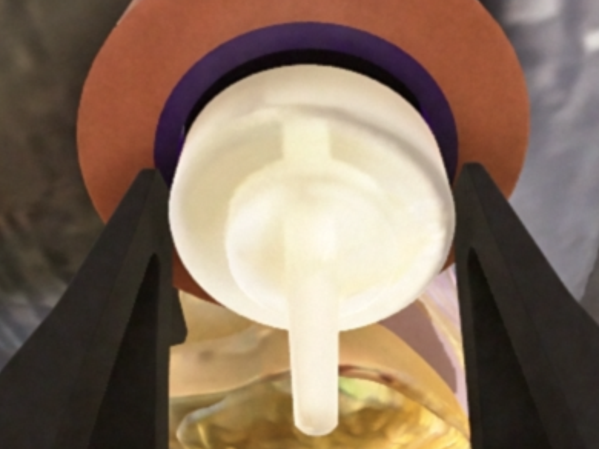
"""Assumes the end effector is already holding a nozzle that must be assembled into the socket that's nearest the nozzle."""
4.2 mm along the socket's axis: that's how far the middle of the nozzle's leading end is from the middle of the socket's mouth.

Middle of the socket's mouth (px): (309, 174)
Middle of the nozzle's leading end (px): (311, 187)
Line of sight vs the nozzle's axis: 38°
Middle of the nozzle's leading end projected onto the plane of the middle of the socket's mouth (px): (310, 174)
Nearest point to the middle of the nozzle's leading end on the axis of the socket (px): (310, 187)
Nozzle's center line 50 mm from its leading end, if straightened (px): (340, 405)

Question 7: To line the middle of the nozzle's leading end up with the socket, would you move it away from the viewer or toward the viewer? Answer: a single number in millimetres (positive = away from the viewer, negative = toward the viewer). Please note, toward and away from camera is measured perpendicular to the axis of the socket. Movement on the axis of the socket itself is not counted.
-0.1

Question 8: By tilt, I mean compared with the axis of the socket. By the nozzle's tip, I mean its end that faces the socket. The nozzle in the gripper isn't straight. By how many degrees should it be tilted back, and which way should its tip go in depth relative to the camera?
2°, tip toward the camera

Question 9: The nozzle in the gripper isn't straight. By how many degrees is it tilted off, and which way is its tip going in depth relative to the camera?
2°, tip away from the camera

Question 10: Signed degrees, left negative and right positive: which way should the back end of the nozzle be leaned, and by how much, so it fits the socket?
+4°

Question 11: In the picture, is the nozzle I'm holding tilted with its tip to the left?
No
